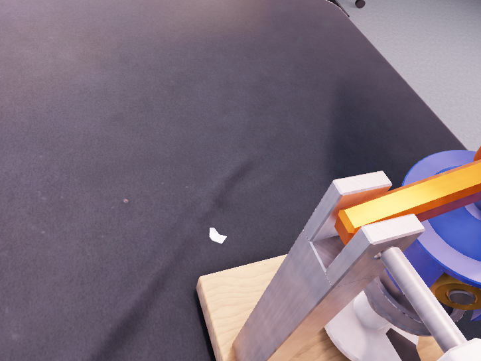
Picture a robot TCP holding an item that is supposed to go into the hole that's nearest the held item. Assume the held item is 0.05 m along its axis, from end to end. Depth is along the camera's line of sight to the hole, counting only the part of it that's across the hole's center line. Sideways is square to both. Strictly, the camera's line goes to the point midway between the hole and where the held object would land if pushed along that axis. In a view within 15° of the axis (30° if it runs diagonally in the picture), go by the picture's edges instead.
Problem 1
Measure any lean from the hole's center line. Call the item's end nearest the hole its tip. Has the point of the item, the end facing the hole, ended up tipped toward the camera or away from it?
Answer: Away from it
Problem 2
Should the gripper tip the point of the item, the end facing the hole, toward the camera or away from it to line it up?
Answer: Toward the camera
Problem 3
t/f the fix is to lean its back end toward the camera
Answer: false
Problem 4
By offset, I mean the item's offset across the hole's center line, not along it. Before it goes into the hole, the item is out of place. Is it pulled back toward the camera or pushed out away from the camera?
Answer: Pulled back
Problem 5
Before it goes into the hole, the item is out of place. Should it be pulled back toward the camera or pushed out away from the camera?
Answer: Pushed out
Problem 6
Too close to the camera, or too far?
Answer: Too close.
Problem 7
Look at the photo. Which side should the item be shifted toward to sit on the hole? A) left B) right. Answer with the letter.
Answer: A
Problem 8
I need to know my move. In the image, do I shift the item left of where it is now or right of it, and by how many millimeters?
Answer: Left of it, 1.3 mm
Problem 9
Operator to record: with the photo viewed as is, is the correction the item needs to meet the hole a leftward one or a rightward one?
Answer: Leftward
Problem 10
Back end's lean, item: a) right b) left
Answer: a
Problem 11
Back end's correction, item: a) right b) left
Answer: b
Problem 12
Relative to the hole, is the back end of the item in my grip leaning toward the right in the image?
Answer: Yes
